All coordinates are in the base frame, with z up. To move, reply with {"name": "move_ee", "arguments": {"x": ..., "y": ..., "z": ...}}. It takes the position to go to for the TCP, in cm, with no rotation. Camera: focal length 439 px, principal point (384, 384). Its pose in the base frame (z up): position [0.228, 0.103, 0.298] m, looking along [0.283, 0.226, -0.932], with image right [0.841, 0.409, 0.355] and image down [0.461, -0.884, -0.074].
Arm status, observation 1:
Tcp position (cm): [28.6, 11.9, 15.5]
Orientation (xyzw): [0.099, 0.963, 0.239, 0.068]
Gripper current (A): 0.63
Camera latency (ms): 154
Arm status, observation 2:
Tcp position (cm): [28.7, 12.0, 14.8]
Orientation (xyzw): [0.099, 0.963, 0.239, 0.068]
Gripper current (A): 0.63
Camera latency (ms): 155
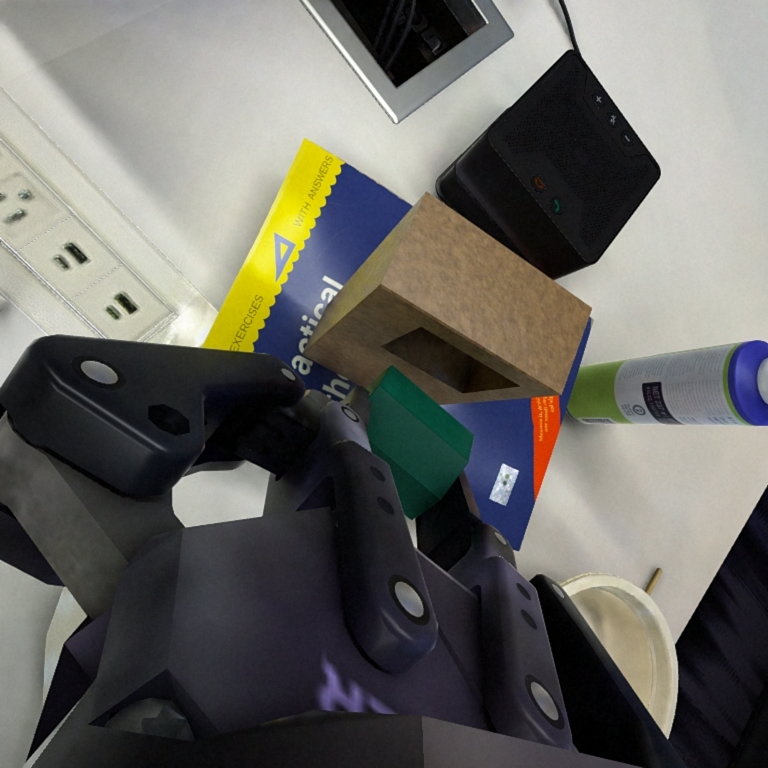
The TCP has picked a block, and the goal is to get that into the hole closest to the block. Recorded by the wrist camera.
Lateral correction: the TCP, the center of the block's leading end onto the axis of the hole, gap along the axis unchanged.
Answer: {"name": "move_ee", "arguments": {"x": 28.6, "y": 12.0, "z": 15.1}}

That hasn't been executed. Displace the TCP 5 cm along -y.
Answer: {"name": "move_ee", "arguments": {"x": 28.7, "y": 7.0, "z": 14.8}}
